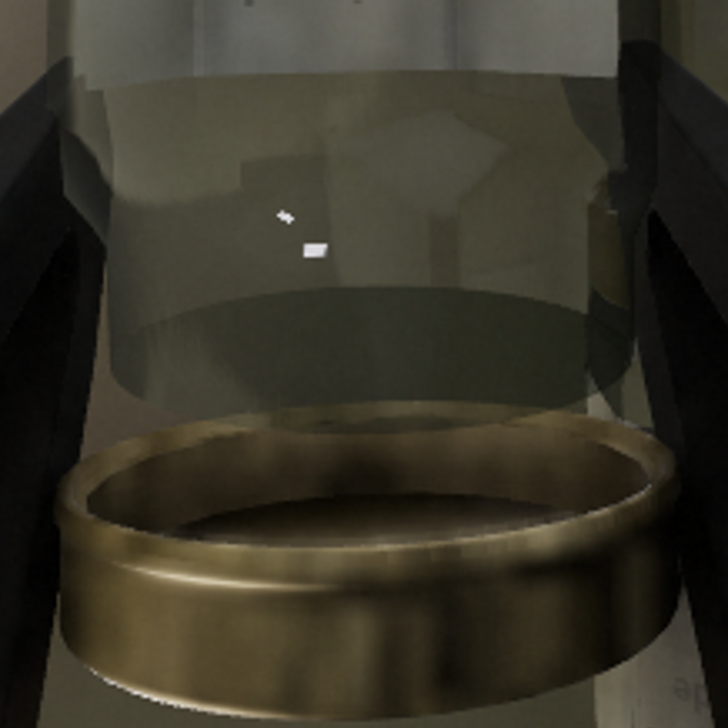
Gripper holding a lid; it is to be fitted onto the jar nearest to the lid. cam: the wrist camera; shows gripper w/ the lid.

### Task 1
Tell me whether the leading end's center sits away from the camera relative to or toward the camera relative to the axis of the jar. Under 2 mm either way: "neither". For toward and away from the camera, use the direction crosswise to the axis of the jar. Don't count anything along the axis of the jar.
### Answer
neither

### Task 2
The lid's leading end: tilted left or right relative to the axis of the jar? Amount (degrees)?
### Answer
1° left

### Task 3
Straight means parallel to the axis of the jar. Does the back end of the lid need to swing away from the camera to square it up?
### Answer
Yes

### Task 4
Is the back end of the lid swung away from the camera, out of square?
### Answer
No

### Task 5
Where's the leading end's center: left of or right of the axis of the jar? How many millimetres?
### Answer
0 mm
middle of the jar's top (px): [372, 346]
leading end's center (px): [369, 458]
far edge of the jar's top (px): [372, 285]
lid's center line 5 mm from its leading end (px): [371, 528]
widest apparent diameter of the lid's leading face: 627 px
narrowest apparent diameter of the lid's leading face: 149 px
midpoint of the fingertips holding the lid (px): [362, 100]
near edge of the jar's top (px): [373, 437]
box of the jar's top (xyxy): [109, 285, 632, 436]
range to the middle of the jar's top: 11.0 cm

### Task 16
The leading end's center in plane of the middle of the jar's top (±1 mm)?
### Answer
no
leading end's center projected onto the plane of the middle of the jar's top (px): [369, 348]
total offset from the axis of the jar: 1 mm
